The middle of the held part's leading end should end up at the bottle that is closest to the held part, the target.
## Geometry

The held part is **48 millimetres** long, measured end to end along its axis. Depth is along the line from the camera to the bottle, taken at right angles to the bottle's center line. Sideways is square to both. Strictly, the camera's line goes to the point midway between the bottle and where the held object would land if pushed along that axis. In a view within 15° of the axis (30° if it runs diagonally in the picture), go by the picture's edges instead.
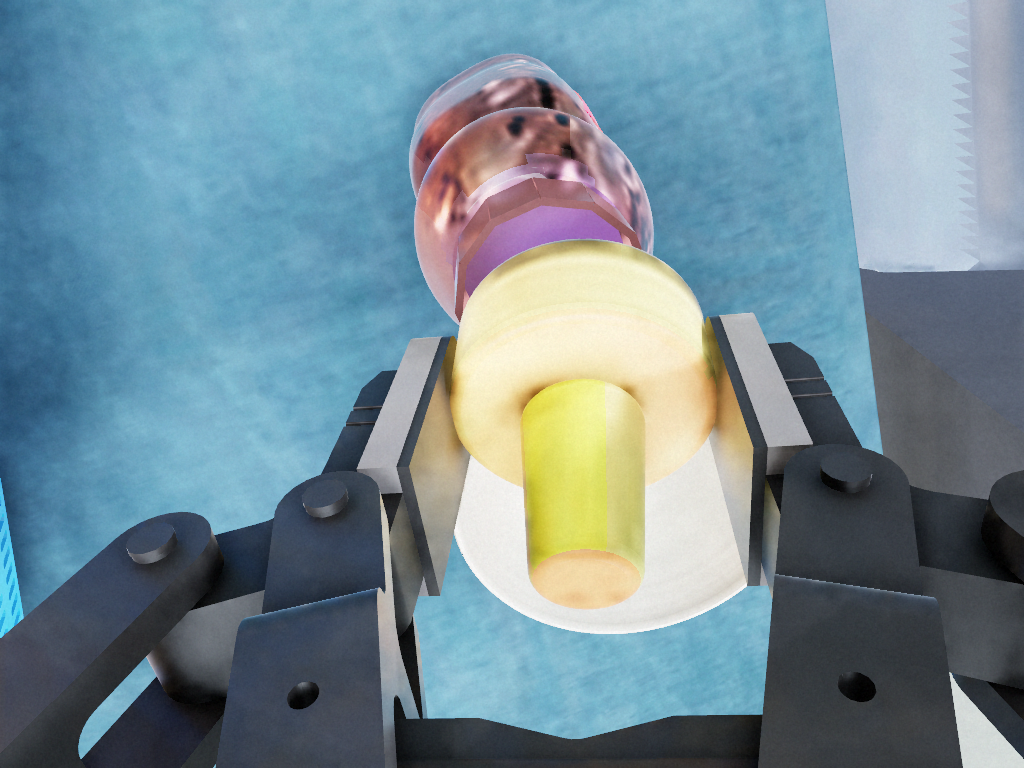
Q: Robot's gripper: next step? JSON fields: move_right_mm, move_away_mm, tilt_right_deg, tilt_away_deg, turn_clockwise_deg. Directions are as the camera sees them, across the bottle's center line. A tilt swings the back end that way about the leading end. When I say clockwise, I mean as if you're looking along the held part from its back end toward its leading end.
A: {"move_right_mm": -1.9, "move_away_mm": -5.4, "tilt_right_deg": 12, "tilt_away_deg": -13, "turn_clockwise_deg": 0}
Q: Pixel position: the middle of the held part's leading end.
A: [580, 337]
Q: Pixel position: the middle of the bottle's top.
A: [553, 296]
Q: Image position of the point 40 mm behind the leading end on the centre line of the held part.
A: [584, 531]
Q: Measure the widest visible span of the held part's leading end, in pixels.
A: 242 px
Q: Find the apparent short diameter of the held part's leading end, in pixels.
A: 186 px
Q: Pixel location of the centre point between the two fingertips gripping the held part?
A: [582, 394]
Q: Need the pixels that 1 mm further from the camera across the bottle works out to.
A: 5.3
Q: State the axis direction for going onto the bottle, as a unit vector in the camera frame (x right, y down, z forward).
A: [-0.07, -0.45, 0.89]
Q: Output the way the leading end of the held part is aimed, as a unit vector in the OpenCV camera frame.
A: [0.05, -0.68, 0.73]
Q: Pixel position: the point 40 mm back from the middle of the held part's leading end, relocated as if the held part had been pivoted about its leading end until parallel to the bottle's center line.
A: [629, 467]
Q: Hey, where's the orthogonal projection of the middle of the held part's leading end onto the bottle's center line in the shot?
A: [559, 313]
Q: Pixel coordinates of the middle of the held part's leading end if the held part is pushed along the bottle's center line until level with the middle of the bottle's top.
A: [573, 319]
